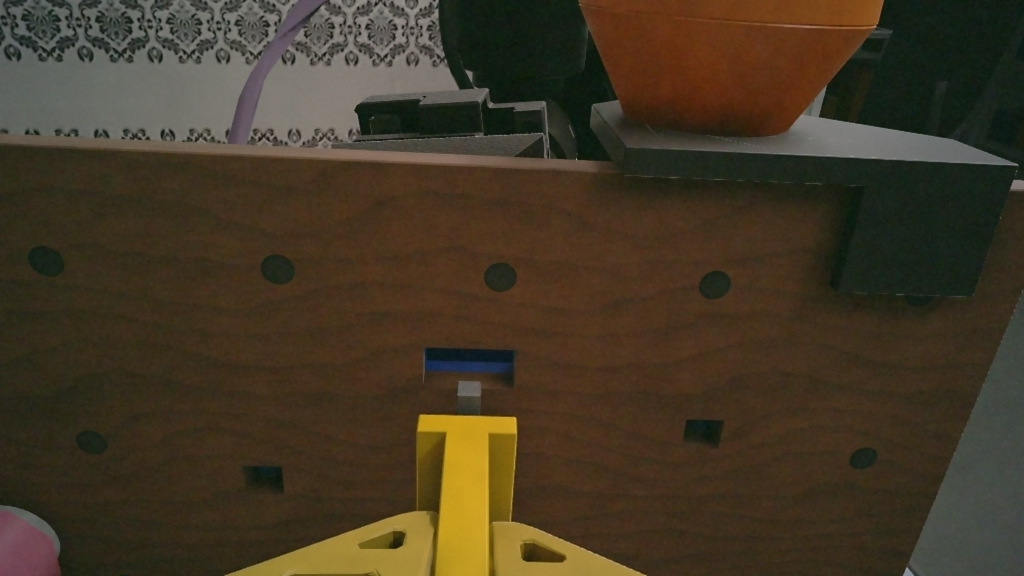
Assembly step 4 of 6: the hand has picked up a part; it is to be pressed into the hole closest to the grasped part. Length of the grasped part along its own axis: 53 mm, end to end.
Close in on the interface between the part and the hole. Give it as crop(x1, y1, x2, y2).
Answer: crop(280, 226, 630, 576)
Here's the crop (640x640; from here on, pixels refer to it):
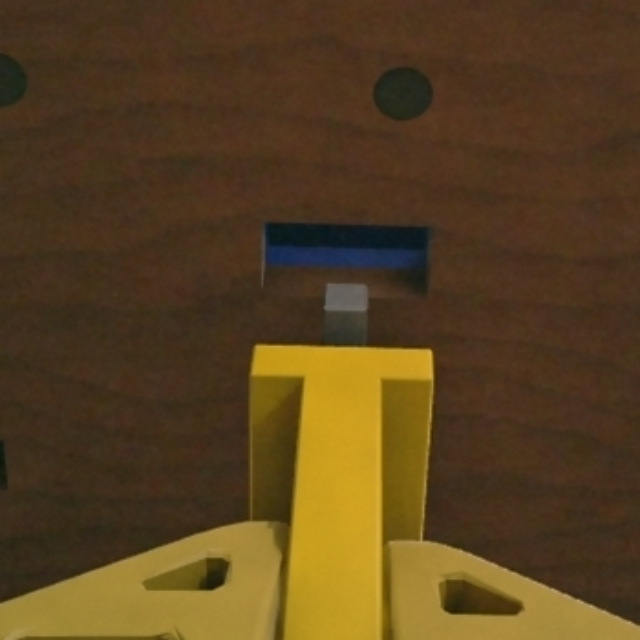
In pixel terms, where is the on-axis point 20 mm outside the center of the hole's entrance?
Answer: (344, 379)
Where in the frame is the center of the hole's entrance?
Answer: (346, 261)
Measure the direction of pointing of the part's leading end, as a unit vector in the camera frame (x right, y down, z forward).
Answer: [-0.03, -0.45, 0.89]
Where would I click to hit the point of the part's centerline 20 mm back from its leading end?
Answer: (337, 508)
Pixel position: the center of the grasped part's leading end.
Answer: (343, 354)
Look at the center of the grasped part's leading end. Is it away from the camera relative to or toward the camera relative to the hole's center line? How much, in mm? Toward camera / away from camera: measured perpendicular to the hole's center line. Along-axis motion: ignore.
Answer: toward, 2.4 mm
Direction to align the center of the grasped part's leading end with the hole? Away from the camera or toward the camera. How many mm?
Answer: away, 2.4 mm
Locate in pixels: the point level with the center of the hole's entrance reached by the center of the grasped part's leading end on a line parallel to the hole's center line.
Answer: (345, 241)
